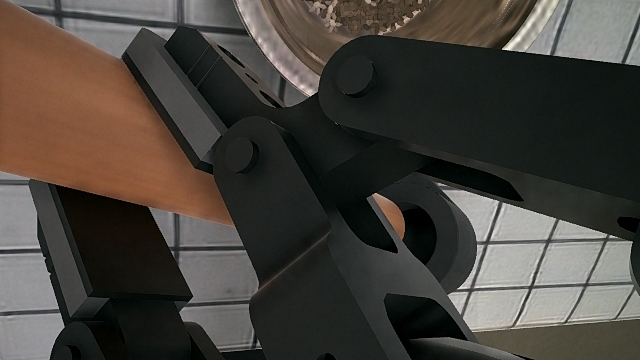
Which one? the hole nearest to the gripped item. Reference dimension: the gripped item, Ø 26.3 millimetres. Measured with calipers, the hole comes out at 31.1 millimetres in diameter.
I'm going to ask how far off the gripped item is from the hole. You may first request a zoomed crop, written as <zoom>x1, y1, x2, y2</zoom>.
<zoom>290, 130, 480, 320</zoom>
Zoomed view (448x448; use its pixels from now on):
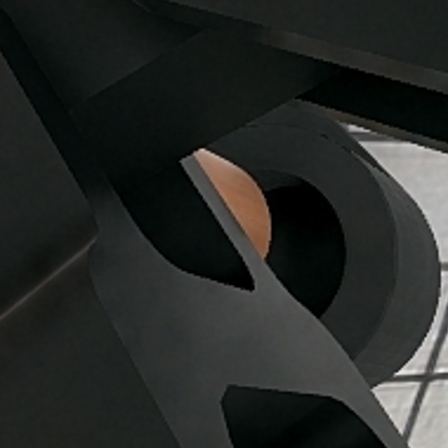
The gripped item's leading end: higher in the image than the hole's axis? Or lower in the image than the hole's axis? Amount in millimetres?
Higher, 0.2 mm
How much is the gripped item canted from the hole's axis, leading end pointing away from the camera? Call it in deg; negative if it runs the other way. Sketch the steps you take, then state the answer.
If it were straight, the gripped item would be seen about 26° from end-on
It's seen about 26° from end-on
Its rear end leans 26 - 26 = 0°
So: 0
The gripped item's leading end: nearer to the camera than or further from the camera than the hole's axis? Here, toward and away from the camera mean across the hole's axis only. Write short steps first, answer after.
Leading end at [204, 233], hole at [260, 254]
Gap along the axis ≈ 8.1 mm
Pushed straight in, it lands at [222, 239]
Its miss has a component of 41.0 px further from the camera
Scale that way ≈ 5.13 px/mm
Offset = 41.0 / 5.13 = 8.0 mm
So: Further
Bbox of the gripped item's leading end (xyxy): [139, 161, 273, 307]
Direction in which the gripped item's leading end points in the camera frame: [0.52, 0.24, 0.82]
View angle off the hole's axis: 23°
